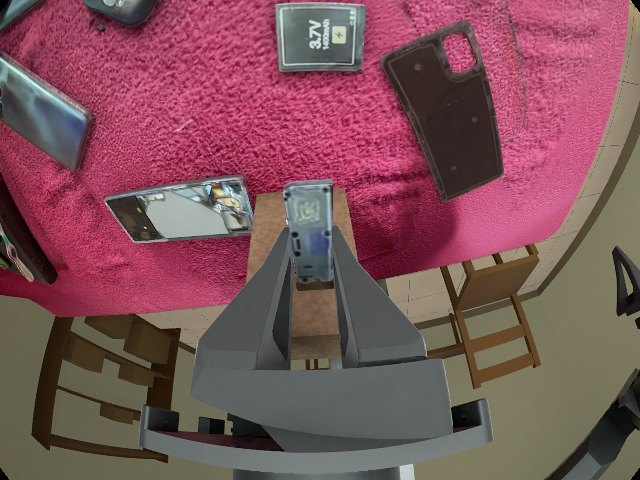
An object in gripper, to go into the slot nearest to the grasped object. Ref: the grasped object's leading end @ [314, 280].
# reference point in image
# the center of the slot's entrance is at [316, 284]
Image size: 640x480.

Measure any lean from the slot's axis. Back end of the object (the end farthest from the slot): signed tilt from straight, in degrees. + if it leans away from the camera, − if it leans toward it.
9°
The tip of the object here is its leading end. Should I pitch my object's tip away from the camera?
Yes.
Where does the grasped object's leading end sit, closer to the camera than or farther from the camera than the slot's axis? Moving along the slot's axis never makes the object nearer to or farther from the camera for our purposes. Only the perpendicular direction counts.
Closer
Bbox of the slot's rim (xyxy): [295, 276, 337, 291]
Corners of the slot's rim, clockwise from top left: [295, 279], [335, 276], [337, 288], [295, 291]
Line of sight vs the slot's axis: 30°
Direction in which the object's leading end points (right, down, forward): [0.04, 0.74, 0.67]
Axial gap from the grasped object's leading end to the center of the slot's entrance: 16 mm
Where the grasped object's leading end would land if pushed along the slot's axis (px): [315, 293]
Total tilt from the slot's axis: 9°
